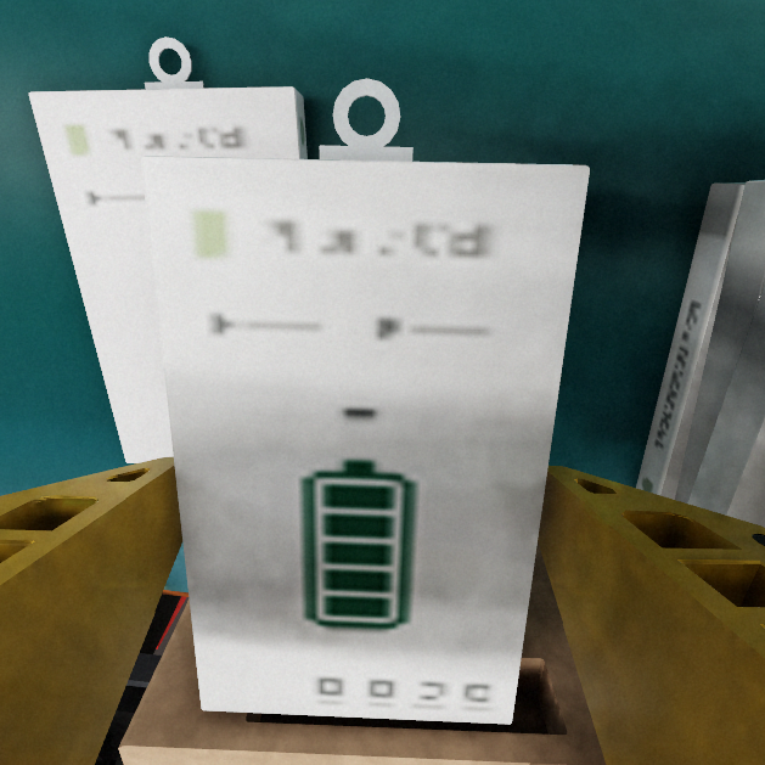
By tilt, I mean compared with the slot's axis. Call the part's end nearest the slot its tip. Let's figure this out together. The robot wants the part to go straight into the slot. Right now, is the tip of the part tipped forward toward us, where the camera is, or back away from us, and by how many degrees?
Forward toward us, 5 degrees.
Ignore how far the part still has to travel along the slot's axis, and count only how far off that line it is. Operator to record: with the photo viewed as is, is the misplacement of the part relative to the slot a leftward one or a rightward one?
Leftward
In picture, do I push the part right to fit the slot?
Yes
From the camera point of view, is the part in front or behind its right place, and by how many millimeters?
In front, 1 mm
